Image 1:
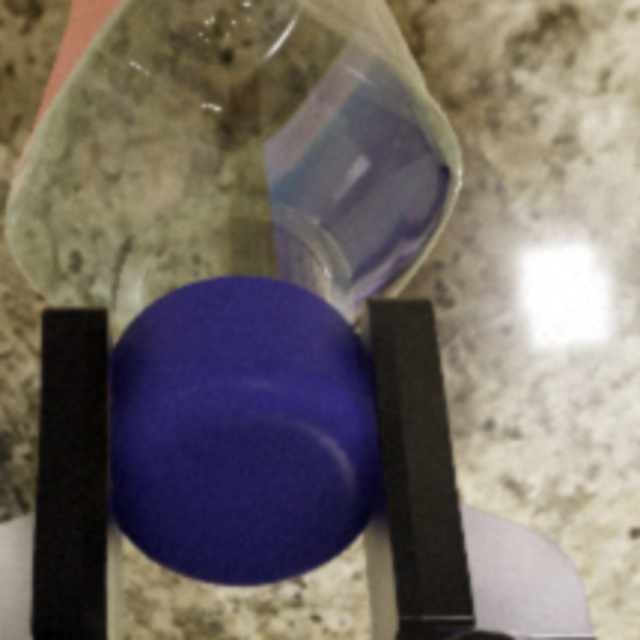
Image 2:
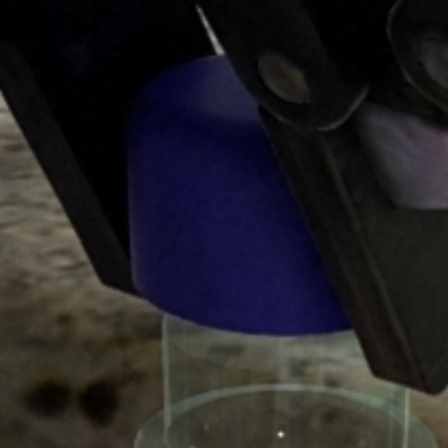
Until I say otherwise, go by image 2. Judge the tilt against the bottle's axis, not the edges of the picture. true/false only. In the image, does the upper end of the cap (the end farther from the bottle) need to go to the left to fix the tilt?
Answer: false
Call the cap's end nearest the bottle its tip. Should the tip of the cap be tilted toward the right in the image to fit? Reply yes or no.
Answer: no
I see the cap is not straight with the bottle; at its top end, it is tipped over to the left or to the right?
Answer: It is tipped to the left.
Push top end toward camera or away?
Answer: away
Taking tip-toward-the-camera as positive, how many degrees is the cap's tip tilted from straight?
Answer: -3 degrees
